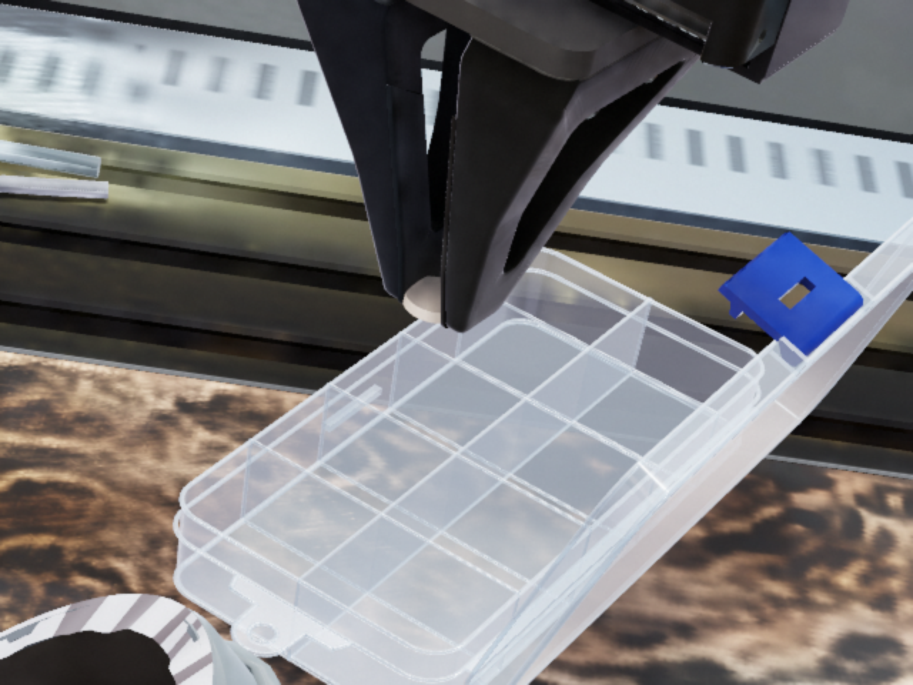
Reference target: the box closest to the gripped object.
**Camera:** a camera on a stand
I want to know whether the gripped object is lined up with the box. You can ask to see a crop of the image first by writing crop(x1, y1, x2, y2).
crop(270, 260, 680, 670)
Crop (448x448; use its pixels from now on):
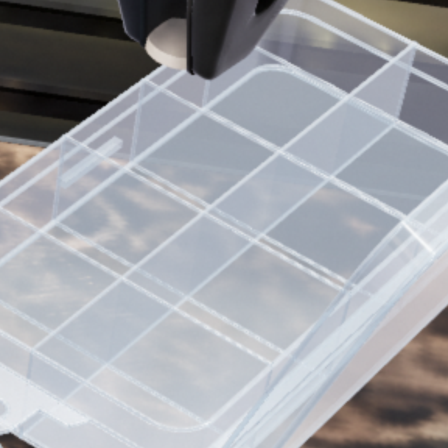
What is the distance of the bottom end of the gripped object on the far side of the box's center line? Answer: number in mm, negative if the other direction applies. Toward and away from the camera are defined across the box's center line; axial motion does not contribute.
-5.6
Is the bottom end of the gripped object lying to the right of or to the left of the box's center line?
left
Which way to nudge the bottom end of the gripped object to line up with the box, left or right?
right
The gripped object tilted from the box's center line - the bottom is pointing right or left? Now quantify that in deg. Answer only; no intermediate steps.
left, 2°
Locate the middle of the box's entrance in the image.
(172, 144)
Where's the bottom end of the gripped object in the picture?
(177, 54)
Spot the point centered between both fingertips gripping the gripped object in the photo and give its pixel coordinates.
(185, 46)
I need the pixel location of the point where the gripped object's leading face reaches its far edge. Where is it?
(181, 36)
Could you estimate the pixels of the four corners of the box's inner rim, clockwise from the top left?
(67, 136), (143, 81), (276, 152), (203, 210)
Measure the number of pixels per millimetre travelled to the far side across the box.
3.3
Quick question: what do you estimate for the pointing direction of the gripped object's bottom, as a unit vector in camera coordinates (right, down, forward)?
[-0.18, 0.80, 0.57]
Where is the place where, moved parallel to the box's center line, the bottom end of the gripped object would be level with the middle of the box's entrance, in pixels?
(158, 160)
